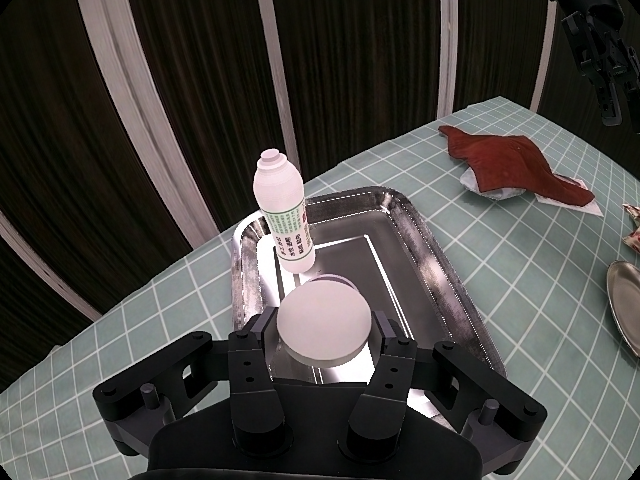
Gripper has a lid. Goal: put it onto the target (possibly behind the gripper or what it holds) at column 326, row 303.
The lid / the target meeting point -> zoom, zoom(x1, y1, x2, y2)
zoom(200, 210, 430, 440)
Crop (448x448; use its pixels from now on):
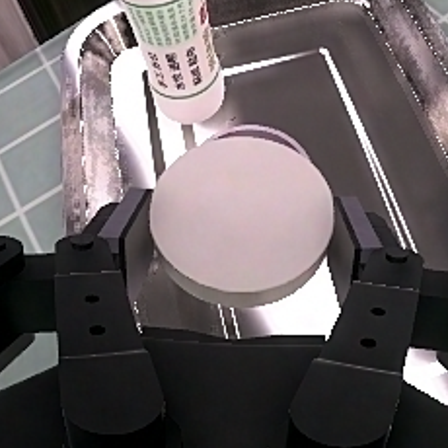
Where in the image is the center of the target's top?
(246, 181)
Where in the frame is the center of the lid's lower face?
(241, 227)
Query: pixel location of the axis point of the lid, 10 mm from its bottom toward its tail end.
(241, 209)
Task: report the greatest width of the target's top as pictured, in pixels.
136
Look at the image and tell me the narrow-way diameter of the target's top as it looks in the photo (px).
118
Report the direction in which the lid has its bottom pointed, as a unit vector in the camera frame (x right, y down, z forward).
[0.00, 0.75, 0.66]
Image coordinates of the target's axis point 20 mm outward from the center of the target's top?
(241, 150)
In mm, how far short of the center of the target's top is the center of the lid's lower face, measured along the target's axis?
9.4 mm
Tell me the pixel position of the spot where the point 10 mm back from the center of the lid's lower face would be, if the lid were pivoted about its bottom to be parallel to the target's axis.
(238, 213)
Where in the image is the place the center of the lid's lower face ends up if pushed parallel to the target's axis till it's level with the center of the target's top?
(244, 238)
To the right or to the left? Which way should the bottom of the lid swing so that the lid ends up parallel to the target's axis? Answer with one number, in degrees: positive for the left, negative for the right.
-7
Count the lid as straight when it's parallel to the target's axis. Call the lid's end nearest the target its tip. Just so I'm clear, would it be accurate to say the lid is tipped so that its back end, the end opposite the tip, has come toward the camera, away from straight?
No
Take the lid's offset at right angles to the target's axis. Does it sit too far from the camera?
No.
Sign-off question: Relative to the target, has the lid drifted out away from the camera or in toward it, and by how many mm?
In toward the camera, 19.9 mm
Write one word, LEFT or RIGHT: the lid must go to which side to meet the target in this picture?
RIGHT
